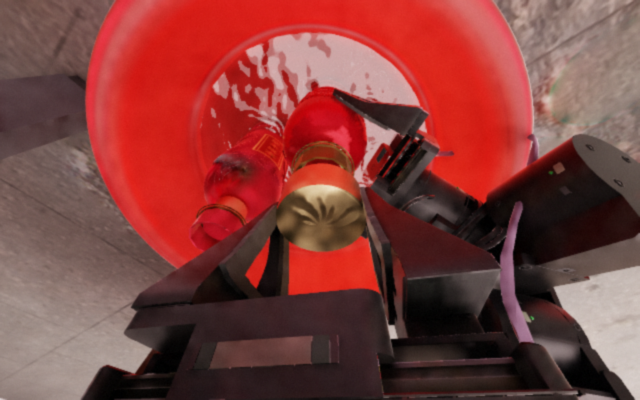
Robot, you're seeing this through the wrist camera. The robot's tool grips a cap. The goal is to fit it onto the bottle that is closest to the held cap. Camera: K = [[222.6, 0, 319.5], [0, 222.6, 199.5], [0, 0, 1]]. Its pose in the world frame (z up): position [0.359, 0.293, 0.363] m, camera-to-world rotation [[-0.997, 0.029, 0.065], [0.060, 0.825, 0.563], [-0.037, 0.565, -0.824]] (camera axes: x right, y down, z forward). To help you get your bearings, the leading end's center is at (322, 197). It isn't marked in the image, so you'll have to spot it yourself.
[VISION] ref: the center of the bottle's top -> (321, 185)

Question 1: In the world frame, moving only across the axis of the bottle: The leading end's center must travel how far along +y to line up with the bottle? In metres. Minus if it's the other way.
+0.002

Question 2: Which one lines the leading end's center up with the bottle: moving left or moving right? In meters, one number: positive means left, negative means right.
+0.001

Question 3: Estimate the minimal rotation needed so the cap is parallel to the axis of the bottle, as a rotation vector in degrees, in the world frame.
[3, 0, 0]

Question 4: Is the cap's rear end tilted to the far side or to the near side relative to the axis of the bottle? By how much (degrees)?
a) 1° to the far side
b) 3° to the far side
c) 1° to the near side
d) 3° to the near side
b

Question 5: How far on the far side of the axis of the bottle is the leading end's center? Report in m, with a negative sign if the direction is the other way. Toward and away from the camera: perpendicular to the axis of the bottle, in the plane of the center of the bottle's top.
-0.002

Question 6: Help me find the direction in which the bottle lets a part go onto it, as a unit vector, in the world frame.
[0.00, 0.00, -1.00]

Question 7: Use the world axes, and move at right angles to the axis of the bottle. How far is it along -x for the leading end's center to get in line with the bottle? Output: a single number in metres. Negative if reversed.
-0.001

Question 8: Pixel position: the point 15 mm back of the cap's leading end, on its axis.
(321, 213)

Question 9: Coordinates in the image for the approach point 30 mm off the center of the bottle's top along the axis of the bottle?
(320, 211)

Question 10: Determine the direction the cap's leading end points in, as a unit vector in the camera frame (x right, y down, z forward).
[0.03, -0.61, 0.79]

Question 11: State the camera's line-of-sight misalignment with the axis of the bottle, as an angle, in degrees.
31°

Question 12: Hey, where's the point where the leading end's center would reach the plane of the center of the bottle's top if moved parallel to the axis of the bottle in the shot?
(322, 182)

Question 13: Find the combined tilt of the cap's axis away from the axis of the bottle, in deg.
3°
